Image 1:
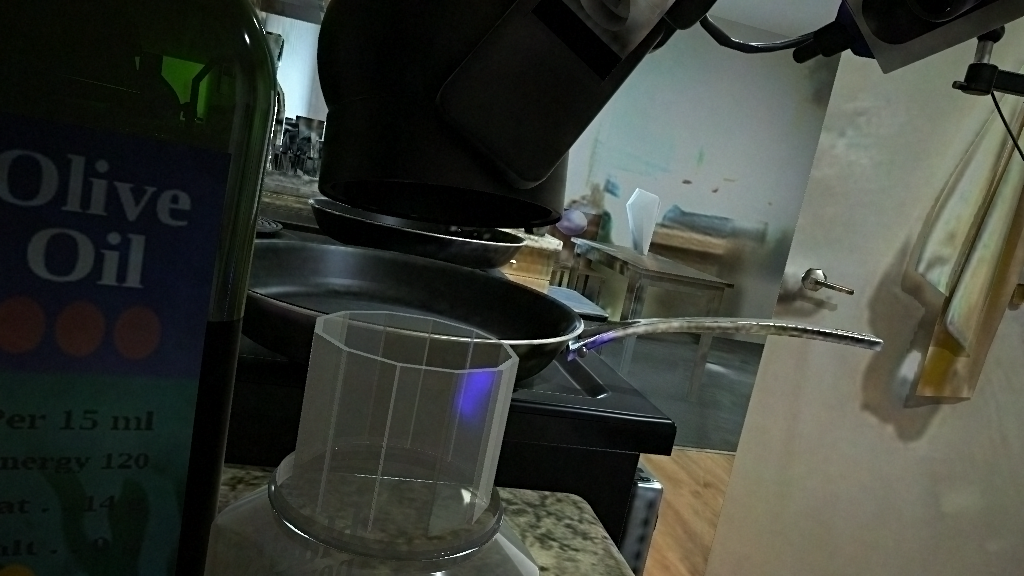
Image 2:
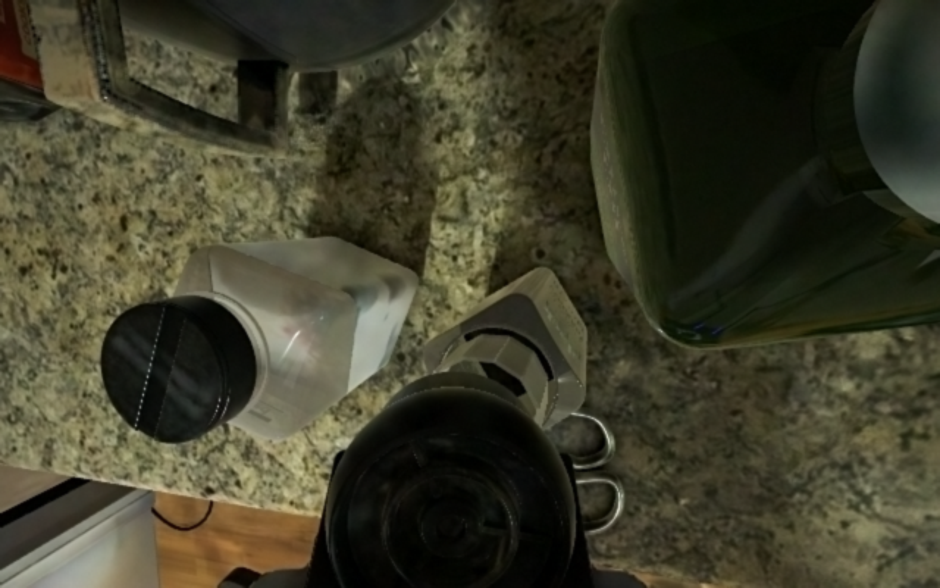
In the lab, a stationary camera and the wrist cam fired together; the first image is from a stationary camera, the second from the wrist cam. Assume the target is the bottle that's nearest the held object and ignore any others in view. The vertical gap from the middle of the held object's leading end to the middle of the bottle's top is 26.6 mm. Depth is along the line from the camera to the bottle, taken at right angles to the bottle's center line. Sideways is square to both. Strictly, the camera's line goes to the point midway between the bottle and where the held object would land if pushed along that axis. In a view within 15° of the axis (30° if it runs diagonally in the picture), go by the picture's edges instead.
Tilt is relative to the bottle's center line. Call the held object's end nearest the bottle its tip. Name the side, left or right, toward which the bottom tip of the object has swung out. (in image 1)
right

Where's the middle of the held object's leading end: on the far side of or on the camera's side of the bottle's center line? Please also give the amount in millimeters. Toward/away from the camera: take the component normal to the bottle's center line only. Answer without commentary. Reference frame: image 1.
0.3 mm to the camera's side

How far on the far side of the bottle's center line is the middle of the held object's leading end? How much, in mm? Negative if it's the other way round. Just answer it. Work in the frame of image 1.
-0.3

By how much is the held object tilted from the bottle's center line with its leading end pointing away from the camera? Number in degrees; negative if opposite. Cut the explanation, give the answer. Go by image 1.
-13.2

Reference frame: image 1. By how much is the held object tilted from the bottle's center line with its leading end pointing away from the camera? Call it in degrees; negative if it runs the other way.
-13.2
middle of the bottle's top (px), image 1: [418, 338]
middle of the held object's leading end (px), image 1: [442, 208]
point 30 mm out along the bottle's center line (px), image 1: [445, 190]
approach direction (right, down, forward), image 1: [-0.20, 0.97, 0.16]
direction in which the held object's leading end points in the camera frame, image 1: [-0.10, 0.99, -0.06]
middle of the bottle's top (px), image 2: [477, 417]
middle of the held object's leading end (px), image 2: [455, 454]
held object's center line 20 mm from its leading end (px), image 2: [452, 492]
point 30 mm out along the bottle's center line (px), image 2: [452, 460]
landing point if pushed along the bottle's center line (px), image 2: [476, 417]
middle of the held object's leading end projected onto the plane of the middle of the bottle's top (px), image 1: [418, 338]
